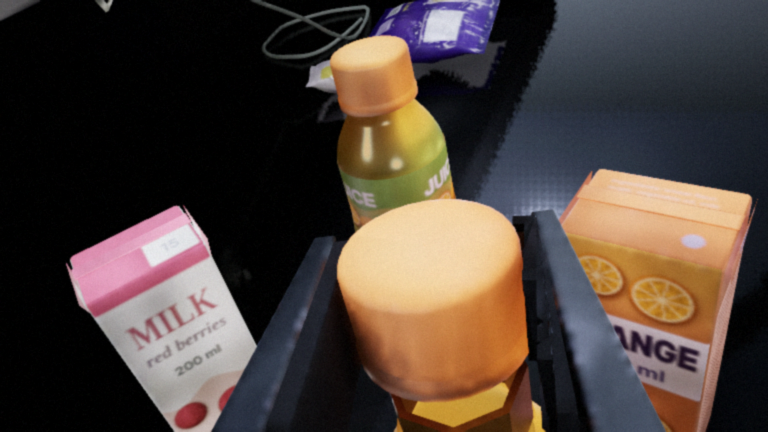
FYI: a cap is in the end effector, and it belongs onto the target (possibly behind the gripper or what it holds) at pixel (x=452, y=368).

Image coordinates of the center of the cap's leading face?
(444, 332)
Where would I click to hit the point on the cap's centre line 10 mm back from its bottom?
(434, 288)
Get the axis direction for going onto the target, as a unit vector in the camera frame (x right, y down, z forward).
[0.20, 0.78, 0.59]
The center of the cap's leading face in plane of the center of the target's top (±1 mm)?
No
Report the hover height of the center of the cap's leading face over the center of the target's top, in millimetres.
5.8 mm
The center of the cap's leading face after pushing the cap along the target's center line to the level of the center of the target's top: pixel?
(448, 353)
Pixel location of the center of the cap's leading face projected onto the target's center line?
(448, 347)
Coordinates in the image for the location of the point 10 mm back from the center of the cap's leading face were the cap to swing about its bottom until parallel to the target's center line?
(435, 292)
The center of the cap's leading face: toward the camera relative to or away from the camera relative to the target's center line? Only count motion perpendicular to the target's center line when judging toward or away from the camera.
Away
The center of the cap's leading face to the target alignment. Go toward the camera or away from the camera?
Toward
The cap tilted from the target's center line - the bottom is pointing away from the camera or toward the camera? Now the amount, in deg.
Toward, 5°
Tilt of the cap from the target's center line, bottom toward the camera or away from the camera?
Toward
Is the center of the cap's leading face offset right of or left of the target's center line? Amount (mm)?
Left, 0.2 mm
